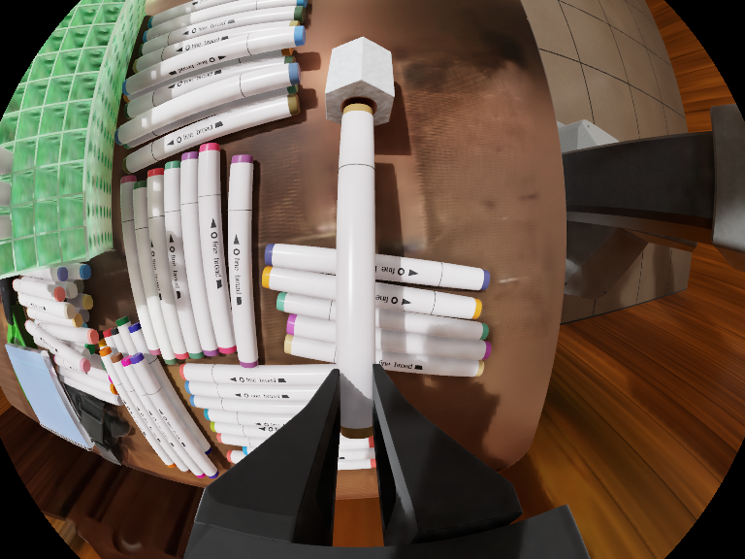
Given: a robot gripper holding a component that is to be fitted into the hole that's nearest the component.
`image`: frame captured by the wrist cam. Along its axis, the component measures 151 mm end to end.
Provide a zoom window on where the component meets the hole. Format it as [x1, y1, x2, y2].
[310, 70, 450, 210]
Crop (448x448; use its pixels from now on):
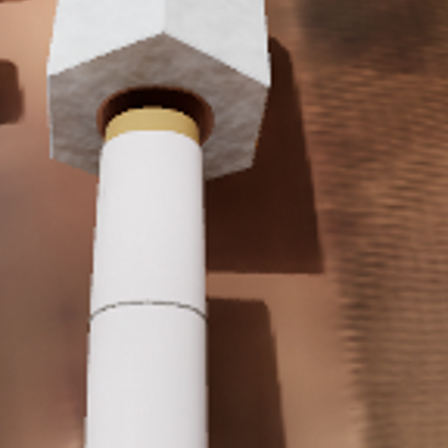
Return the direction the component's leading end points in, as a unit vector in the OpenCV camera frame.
[0.00, -1.00, 0.10]
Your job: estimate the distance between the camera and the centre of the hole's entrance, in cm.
15.4 cm
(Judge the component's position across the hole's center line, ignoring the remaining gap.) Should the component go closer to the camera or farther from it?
Farther
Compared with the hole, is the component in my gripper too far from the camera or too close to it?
It's too close to the camera.
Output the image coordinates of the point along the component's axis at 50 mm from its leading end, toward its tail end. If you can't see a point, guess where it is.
x=146, y=416
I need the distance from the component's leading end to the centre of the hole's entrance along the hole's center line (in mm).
5.9 mm
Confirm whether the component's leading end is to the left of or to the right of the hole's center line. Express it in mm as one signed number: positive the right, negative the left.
-0.4
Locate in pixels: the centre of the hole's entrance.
x=155, y=121
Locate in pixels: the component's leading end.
x=152, y=130
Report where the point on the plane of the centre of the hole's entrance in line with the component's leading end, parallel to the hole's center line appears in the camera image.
x=153, y=106
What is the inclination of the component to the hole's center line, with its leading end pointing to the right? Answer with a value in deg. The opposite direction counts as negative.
0
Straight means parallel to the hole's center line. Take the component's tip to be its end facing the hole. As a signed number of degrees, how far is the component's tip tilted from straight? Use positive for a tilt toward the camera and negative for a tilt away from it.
+6°
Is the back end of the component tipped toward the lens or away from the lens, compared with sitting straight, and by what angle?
Away from the lens, 6°
